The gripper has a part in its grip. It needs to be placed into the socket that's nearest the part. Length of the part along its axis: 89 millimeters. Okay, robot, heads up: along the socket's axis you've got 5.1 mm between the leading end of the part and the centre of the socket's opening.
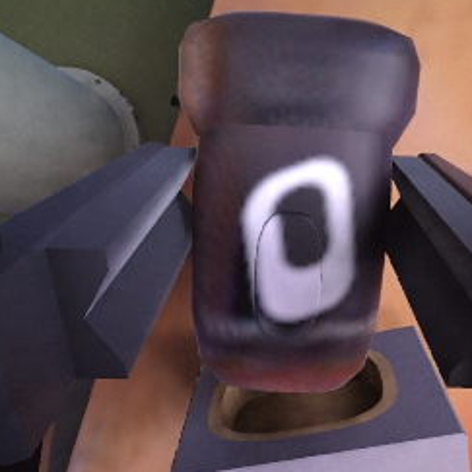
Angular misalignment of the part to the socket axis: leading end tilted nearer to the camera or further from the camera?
nearer
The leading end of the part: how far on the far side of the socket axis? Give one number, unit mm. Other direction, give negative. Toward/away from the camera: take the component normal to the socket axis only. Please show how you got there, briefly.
Leading end at (281, 377), socket at (300, 389)
Gap along the axis ≈ 5.1 mm
Pushed straight in, it lands at (285, 392)
Its miss has a component of 2.4 px further from the camera
Scale that way ≈ 2.62 px/mm
Offset = 2.4 / 2.62 = 0.9 mm
Answer: 0.9
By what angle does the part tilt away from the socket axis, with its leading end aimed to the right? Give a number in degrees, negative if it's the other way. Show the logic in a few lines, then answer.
Leading end at (281, 377)
50 mm back along its center line: (292, 195)
If it were straight, that would be at (233, 207)
The difference has a component of 61.6 px to the right
At about 4.2 px/mm, that's 61.6 / 4.2 = 14.7 mm
Its rear end leans asin(14.7 / 50) = 17° that way, so its leading end points to the left
Answer: -17
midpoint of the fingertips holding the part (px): (290, 189)
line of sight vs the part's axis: 58°
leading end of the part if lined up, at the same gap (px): (296, 375)
